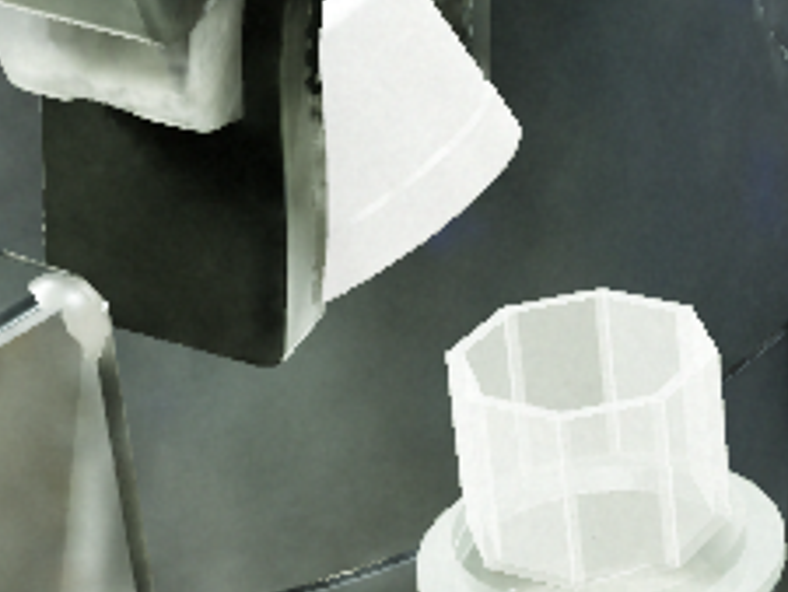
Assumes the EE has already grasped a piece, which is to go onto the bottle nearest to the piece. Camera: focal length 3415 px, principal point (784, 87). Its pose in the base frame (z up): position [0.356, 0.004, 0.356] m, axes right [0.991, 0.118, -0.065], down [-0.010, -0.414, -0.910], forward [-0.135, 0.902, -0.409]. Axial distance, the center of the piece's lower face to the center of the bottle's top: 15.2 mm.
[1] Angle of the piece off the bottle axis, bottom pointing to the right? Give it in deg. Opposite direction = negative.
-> +26

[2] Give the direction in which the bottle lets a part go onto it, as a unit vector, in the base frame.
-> [0.00, 0.00, -1.00]

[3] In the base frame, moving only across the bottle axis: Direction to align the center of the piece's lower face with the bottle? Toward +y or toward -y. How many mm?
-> +y, 4.9 mm

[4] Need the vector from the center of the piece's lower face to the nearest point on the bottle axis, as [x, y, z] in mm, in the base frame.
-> [15.4, 4.9, 0.0]

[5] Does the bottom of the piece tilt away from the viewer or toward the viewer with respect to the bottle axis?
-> Toward

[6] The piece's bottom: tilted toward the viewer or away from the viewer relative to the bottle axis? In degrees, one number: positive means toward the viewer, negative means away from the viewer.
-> +9
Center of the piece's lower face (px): (376, 222)
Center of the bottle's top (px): (581, 352)
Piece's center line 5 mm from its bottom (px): (343, 175)
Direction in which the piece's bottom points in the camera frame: [0.52, 0.81, 0.27]
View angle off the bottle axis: 62°
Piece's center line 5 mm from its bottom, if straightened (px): (369, 169)
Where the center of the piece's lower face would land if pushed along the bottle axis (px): (396, 379)
